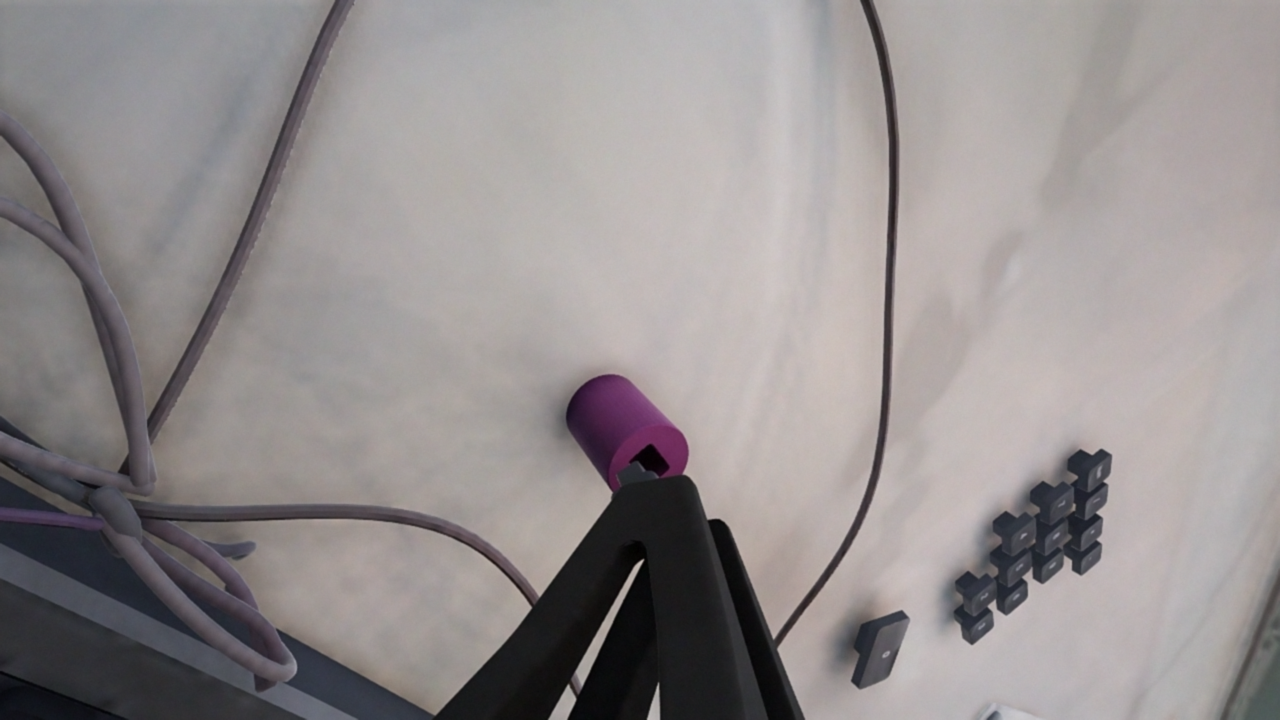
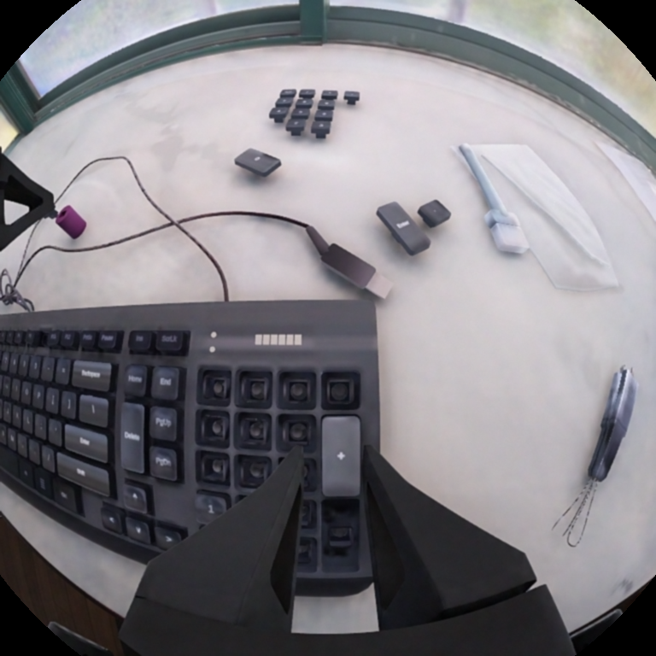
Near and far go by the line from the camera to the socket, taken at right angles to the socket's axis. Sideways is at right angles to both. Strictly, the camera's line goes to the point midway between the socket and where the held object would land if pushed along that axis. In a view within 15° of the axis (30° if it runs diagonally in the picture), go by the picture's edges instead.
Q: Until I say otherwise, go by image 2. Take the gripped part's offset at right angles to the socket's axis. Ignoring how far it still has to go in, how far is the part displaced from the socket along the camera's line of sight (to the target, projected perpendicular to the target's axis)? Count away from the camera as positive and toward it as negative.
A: +1.4 mm
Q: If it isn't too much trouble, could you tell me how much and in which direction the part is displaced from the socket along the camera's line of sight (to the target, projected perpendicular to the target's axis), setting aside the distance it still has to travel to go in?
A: 1.4 mm away from the camera
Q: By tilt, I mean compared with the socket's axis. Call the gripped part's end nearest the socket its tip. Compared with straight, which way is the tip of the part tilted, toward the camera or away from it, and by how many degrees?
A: Away from the camera, 5°
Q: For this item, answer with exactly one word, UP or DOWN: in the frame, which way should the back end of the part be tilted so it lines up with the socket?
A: UP
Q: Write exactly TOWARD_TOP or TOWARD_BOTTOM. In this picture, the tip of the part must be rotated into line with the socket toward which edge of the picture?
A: TOWARD_BOTTOM
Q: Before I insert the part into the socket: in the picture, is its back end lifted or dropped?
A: Dropped
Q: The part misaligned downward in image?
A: Yes
